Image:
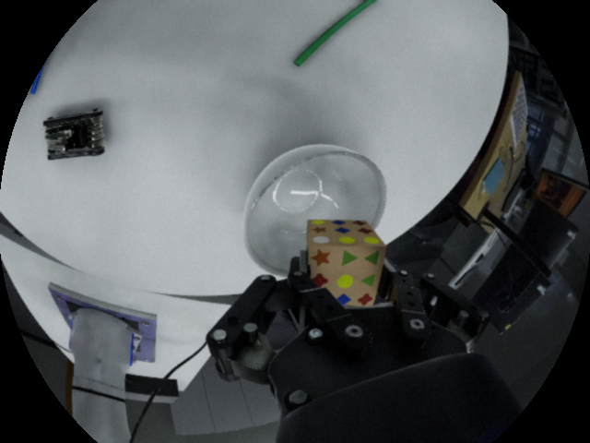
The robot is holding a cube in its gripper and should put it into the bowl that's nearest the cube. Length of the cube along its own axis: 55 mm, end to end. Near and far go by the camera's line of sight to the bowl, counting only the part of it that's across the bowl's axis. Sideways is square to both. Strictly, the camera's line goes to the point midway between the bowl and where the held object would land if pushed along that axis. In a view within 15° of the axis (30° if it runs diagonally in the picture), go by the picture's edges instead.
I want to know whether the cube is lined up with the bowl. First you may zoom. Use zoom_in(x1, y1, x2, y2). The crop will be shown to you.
zoom_in(200, 90, 430, 320)
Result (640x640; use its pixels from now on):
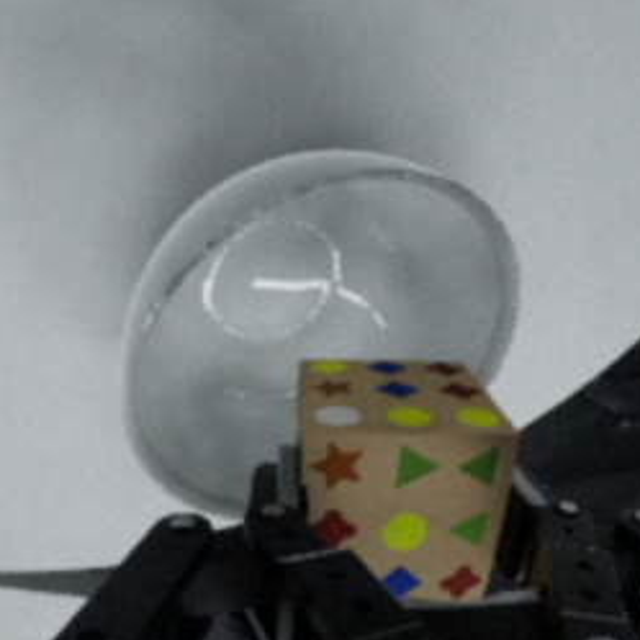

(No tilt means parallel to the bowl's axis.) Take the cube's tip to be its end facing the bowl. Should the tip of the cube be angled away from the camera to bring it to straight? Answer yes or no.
no

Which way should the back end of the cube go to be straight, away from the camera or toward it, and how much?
Away from the camera, 29 degrees.

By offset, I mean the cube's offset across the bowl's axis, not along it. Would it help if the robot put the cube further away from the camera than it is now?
No

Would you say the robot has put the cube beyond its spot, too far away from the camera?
Yes

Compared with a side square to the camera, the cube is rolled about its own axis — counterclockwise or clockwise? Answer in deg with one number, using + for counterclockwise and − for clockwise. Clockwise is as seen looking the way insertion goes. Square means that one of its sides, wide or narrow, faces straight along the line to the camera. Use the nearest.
-20

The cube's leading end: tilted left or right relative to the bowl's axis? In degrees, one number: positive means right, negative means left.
7

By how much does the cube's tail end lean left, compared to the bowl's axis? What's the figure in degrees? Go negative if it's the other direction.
7
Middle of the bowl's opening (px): (344, 381)
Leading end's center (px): (375, 434)
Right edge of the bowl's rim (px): (507, 261)
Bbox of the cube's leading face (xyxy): [294, 357, 460, 501]
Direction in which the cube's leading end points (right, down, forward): [0.04, -0.32, 0.95]
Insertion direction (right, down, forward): [-0.34, -0.59, 0.73]
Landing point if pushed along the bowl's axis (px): (349, 397)
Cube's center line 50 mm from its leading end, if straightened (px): (453, 550)
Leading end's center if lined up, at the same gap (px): (371, 418)
